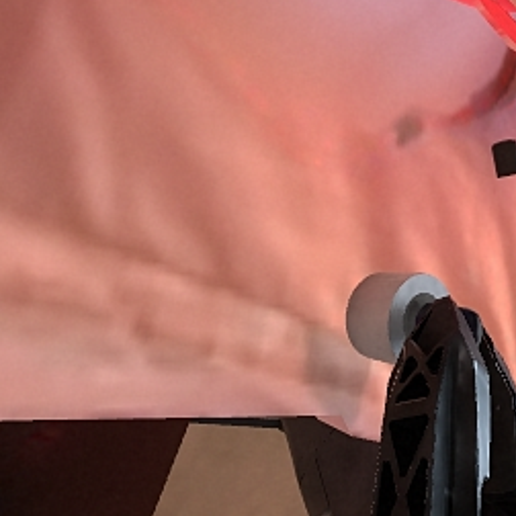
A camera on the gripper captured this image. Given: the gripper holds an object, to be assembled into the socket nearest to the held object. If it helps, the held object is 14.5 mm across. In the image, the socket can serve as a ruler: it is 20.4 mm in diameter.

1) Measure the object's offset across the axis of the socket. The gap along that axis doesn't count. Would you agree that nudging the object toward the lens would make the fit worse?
Yes
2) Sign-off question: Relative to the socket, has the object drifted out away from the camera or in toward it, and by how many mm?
In toward the camera, 2.2 mm
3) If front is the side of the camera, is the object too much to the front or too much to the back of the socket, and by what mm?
Too much to the front, 2.2 mm.
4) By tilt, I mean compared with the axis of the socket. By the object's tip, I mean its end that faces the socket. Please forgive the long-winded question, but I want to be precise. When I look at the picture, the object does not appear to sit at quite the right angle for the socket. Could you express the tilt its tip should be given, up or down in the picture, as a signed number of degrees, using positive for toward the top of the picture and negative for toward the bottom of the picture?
-3°
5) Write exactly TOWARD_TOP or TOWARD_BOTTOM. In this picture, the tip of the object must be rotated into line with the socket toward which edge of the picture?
TOWARD_BOTTOM
